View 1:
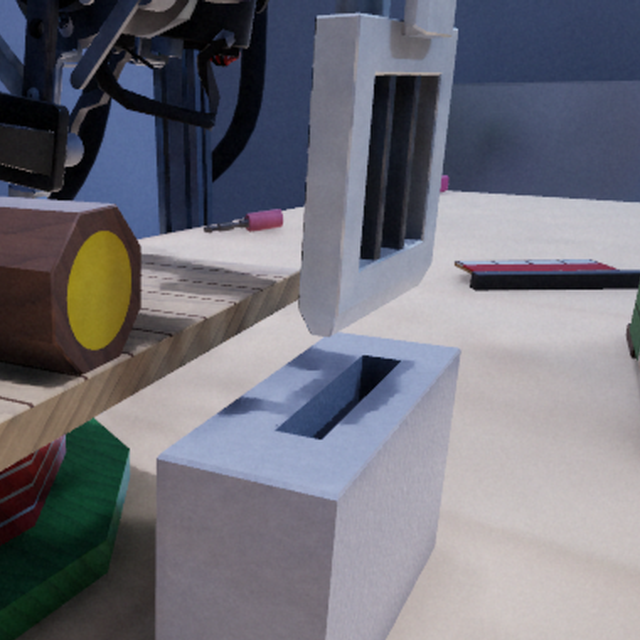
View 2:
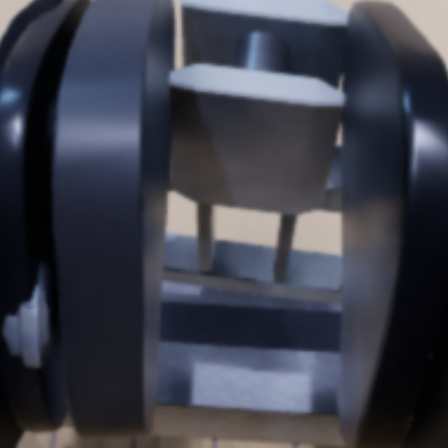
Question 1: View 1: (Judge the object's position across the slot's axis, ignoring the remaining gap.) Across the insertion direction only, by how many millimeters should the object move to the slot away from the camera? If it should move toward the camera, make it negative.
-1.2 mm

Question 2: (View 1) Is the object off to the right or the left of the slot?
It's off to the right.
